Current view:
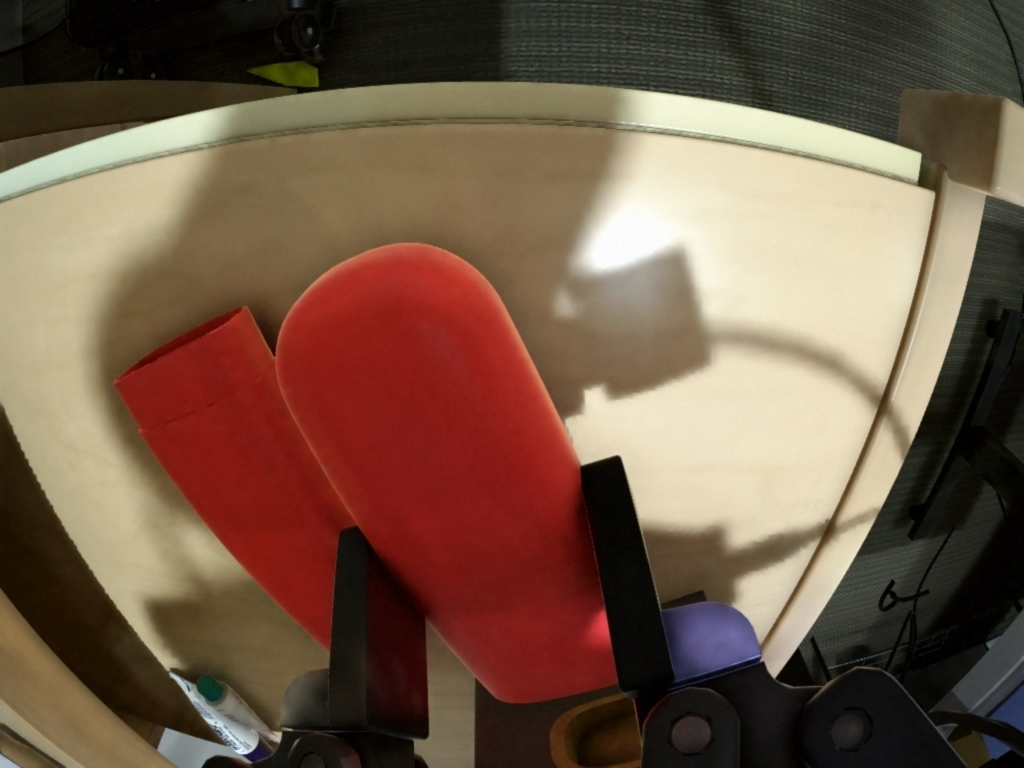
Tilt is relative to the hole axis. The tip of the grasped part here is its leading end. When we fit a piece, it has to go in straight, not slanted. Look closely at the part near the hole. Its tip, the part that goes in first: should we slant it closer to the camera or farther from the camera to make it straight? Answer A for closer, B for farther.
A
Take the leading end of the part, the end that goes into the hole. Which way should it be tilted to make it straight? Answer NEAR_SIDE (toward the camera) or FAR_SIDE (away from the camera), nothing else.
NEAR_SIDE
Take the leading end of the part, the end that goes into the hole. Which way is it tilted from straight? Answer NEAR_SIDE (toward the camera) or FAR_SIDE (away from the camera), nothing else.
FAR_SIDE
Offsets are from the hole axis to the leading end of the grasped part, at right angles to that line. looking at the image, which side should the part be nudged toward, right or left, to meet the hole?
right
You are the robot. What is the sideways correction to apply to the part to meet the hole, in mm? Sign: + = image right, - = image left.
+7.5 mm
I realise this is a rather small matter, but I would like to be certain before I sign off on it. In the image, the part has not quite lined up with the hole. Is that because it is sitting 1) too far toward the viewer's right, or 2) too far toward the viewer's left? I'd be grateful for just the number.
2
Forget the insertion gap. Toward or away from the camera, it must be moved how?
Toward the camera
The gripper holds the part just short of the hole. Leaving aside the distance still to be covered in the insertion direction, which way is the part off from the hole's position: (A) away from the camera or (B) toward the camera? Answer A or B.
A
